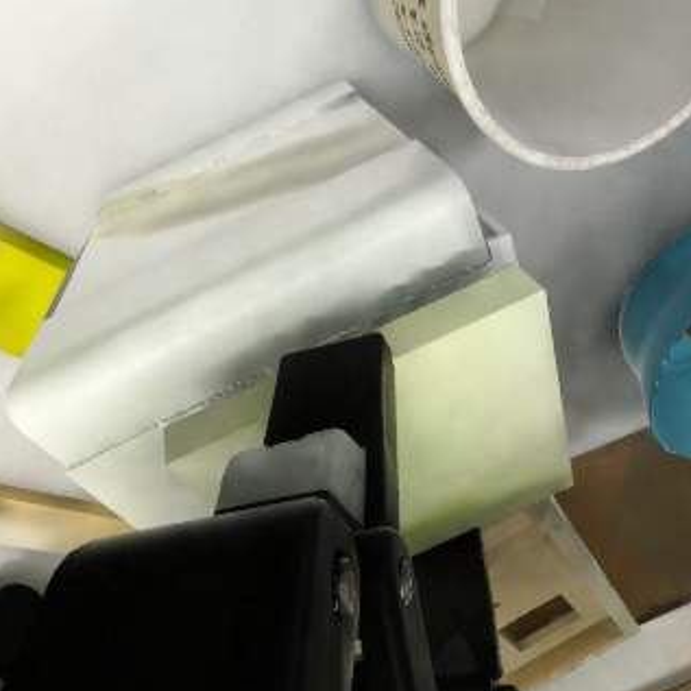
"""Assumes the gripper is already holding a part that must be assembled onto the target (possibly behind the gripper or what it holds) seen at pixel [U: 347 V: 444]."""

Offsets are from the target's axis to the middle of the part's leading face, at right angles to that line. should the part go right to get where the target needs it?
no
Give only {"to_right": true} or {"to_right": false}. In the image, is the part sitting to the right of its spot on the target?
{"to_right": true}
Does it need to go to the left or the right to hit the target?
left
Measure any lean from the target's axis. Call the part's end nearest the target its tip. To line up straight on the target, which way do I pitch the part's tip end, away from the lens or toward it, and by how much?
Away from the lens, 5°
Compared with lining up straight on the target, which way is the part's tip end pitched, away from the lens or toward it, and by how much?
Toward the lens, 5°
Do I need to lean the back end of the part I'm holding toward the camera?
Yes.
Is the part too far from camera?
No
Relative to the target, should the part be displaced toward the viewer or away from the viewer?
Away from the viewer
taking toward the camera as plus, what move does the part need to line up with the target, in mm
-8.6 mm
